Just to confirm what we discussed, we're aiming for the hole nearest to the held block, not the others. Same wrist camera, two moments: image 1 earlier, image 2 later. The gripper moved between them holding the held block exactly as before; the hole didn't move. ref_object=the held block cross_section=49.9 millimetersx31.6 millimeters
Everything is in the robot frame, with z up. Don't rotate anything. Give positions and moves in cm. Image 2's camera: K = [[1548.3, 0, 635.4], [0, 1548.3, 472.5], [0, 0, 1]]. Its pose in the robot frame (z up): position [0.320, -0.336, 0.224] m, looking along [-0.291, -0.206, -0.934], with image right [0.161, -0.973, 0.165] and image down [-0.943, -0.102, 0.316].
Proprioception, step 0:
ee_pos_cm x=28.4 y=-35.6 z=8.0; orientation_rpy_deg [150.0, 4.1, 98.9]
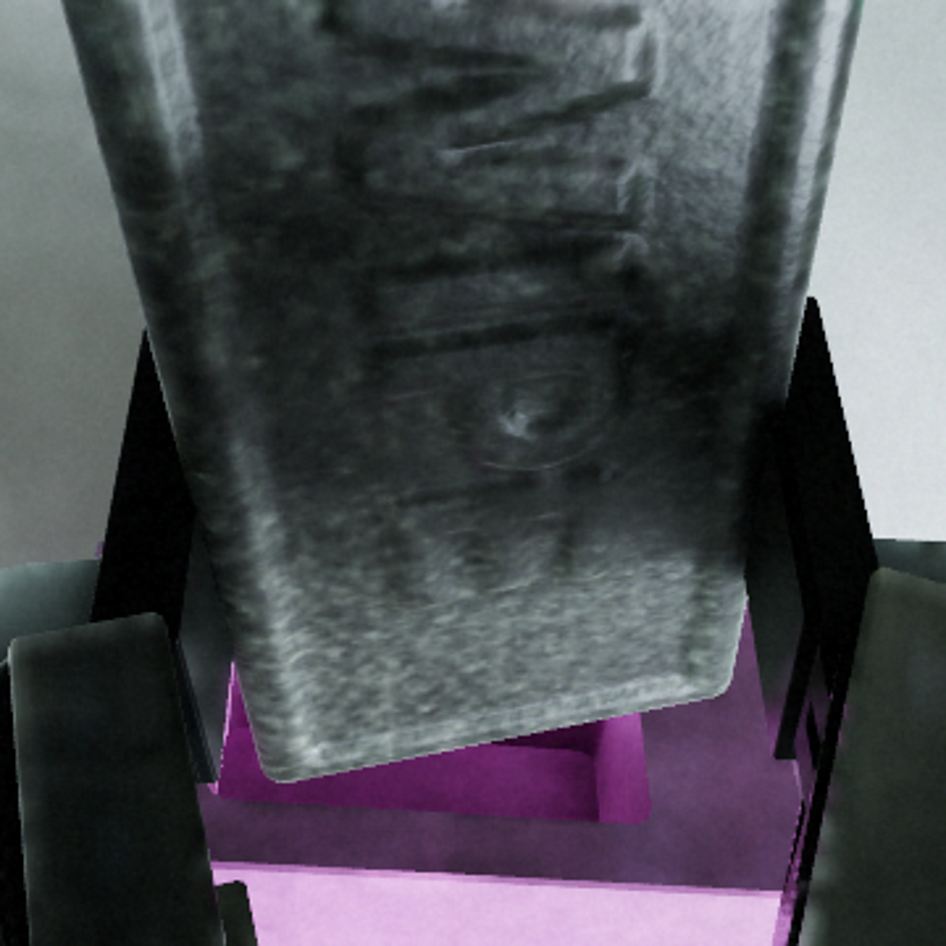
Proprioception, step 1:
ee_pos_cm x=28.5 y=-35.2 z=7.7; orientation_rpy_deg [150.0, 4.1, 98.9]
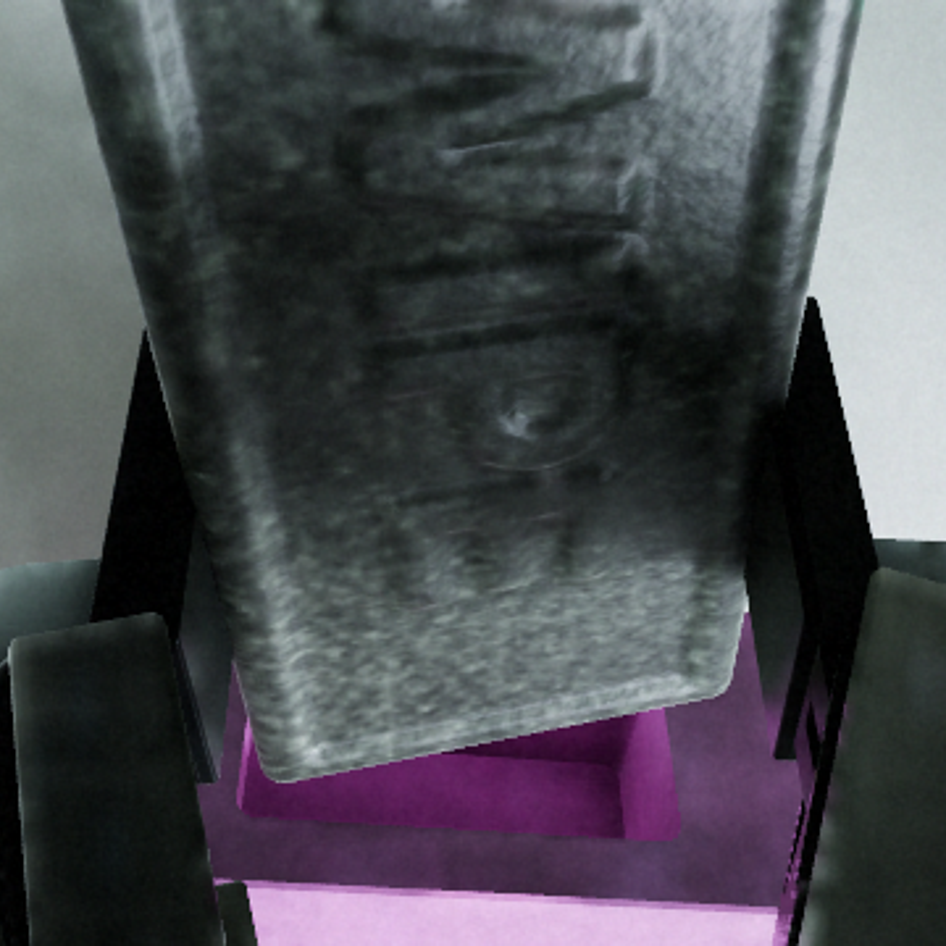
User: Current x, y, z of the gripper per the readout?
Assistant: x=28.5 y=-35.2 z=7.7

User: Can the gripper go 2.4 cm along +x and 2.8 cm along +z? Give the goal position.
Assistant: x=30.9 y=-35.2 z=10.5

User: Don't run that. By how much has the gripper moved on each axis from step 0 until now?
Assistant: x=0.1 y=0.4 z=-0.3

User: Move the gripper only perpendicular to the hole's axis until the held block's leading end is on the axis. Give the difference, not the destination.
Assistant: x=0.1 y=-0.1 z=-0.3
